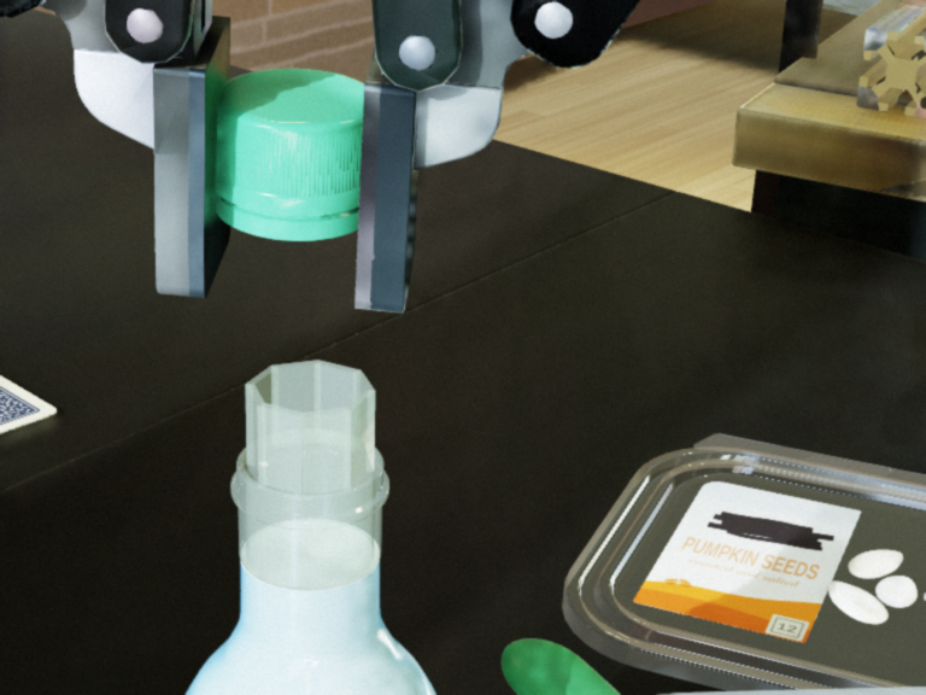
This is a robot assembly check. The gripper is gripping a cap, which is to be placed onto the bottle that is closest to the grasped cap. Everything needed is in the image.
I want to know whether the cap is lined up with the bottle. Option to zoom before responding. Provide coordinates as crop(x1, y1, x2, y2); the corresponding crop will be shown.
crop(20, 0, 590, 570)
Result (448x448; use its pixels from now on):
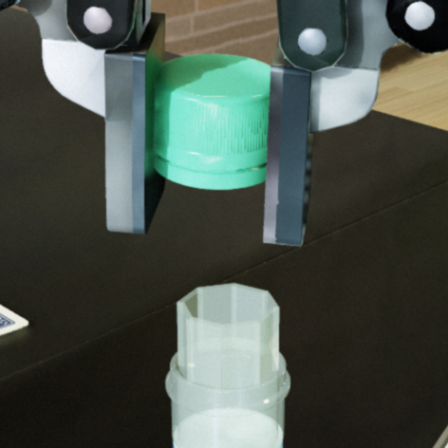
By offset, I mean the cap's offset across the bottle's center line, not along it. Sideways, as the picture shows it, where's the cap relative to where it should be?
Too far left
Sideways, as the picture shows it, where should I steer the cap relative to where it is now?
Further right
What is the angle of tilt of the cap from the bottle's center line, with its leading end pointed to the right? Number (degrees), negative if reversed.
-1
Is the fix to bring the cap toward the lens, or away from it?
Toward the lens, 3.5 mm.
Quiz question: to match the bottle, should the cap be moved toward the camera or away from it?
Toward it
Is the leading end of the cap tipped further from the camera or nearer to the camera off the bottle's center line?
further
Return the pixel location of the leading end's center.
(216, 162)
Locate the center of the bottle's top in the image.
(228, 304)
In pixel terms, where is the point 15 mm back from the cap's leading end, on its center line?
(218, 91)
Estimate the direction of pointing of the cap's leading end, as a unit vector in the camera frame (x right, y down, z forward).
[-0.07, 0.87, 0.48]
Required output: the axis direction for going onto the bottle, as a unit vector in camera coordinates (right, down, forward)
[-0.03, 0.91, 0.42]
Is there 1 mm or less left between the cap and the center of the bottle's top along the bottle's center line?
no
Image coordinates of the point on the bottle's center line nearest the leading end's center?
(227, 169)
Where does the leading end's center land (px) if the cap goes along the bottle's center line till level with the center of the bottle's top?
(217, 297)
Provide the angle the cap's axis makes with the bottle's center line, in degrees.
5°
